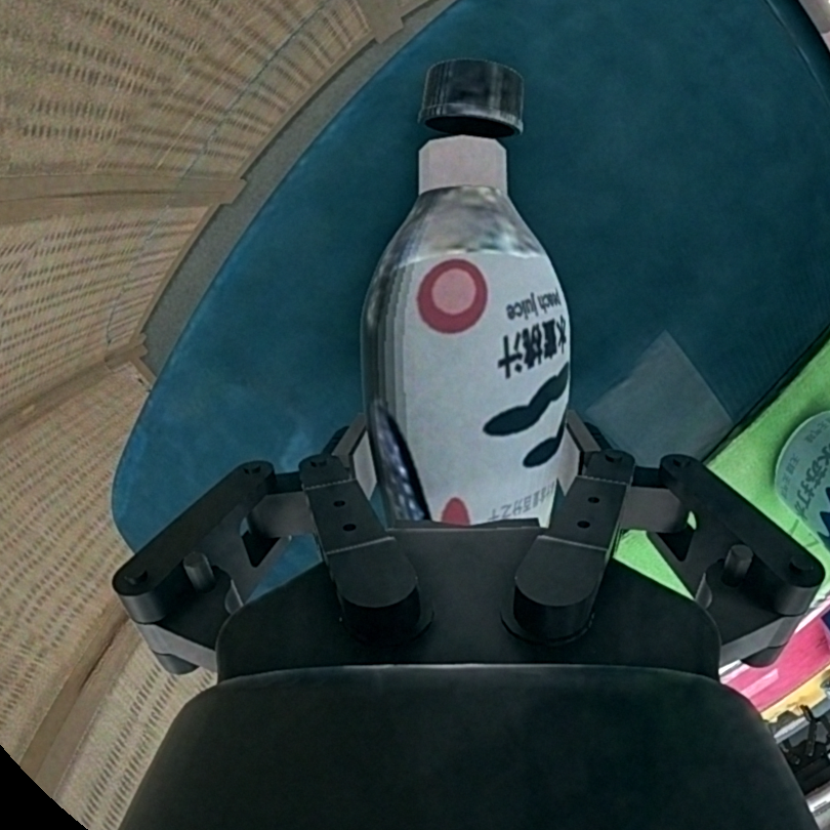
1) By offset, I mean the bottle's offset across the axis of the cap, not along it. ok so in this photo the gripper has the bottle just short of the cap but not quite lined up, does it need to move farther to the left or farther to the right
farther to the right

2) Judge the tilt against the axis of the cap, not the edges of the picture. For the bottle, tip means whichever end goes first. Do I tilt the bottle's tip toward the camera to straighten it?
Yes.

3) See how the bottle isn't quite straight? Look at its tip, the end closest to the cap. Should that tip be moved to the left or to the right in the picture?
Right

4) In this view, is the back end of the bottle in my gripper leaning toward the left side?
No
